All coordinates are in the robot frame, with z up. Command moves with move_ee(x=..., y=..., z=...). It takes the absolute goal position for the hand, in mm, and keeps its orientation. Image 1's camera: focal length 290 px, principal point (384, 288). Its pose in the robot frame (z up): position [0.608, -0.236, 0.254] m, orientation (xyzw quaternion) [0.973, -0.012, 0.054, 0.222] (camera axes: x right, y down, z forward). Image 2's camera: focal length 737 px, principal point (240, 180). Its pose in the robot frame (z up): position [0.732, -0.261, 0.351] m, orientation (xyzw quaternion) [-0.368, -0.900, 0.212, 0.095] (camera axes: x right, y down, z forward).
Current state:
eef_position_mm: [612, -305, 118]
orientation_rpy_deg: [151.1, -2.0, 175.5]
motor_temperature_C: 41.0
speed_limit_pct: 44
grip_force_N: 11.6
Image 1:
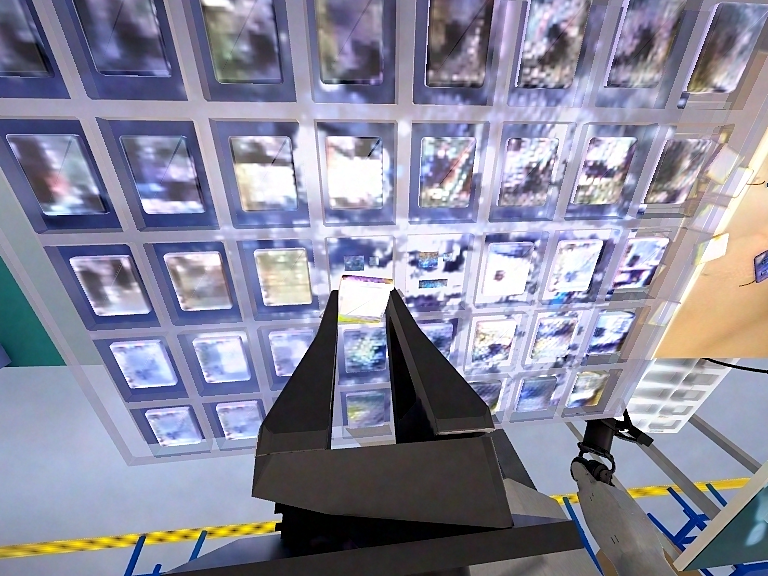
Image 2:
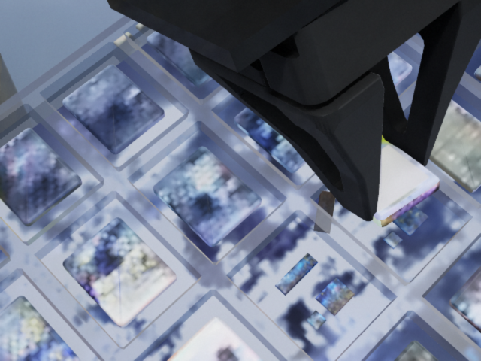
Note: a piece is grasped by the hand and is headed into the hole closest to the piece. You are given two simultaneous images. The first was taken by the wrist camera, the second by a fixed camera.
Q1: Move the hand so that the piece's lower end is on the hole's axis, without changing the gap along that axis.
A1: move_ee(x=613, y=-298, z=118)
